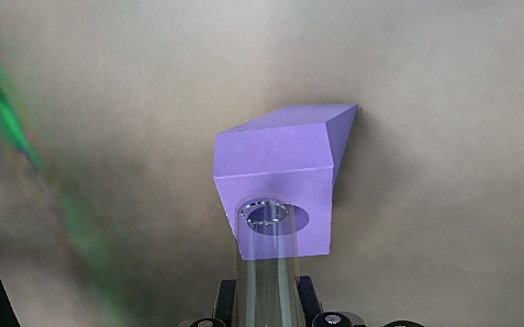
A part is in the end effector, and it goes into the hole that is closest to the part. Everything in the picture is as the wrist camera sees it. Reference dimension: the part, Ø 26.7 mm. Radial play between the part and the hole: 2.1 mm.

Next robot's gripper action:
Tilt the part's tail end 5 degrees toward the viewer, pivoting on its leading end. Shift the part 6 mm to the right and 17 mm away from the viewer. Then guide it straight in.
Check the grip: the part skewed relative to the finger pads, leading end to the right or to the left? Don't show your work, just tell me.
Right
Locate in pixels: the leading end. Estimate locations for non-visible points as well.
(264, 205)
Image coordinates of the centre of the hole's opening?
(278, 220)
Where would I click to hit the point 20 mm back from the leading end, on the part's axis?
(265, 247)
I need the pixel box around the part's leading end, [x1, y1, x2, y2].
[236, 191, 292, 217]
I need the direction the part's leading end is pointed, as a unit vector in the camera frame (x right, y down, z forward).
[0.00, -0.81, 0.58]
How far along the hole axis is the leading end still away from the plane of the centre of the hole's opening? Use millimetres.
1 mm
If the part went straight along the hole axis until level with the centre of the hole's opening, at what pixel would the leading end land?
(264, 203)
